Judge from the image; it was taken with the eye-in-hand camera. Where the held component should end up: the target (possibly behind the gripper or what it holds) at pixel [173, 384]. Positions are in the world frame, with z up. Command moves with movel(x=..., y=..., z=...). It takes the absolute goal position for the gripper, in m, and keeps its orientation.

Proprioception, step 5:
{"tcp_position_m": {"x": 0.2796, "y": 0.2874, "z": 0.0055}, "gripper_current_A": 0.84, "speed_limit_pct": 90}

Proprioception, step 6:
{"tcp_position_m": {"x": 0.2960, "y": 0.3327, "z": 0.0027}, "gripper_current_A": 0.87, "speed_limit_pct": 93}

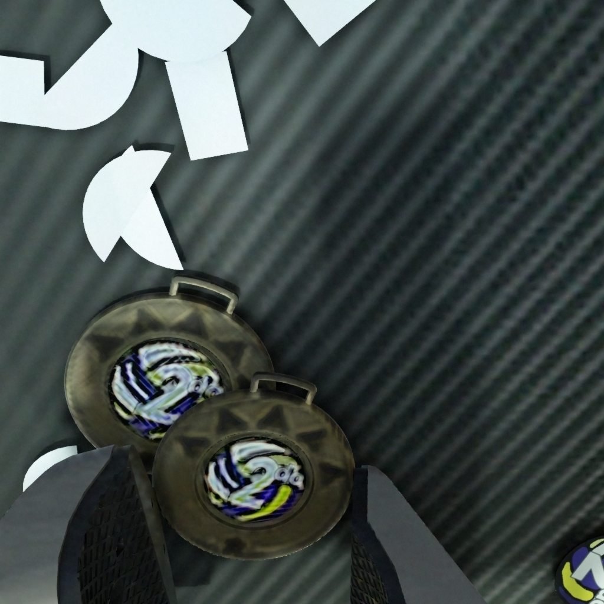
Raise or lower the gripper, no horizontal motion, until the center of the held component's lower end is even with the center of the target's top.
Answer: movel(x=0.2960, y=0.3327, z=0.0016)
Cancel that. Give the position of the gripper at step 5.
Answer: {"x": 0.2796, "y": 0.2874, "z": 0.0055}
